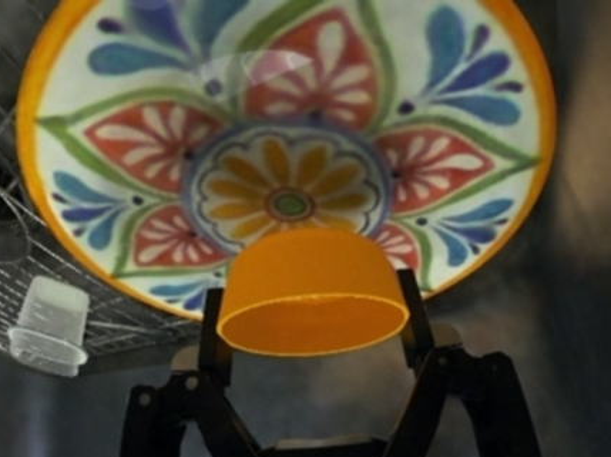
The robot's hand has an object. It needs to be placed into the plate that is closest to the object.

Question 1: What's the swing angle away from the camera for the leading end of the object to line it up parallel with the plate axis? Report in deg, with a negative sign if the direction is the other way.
+5
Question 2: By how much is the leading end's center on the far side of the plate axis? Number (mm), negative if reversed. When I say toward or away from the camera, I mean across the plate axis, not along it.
-6
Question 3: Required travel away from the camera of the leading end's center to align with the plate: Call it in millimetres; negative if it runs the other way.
+6
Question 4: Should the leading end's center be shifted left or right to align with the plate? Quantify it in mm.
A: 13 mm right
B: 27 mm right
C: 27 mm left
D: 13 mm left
D
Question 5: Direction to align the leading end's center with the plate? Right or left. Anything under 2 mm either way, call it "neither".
left
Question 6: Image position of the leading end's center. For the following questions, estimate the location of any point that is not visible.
(308, 268)
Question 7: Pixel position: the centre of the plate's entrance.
(279, 226)
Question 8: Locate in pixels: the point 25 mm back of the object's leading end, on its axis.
(313, 324)
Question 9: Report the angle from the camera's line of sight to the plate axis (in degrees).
50 deg
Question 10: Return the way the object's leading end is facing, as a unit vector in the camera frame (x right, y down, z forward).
[-0.09, -0.89, 0.45]
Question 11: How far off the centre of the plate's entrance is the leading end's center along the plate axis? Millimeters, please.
29 mm
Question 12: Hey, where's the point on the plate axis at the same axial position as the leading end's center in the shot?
(279, 276)
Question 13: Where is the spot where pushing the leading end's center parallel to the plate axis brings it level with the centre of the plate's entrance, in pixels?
(305, 217)
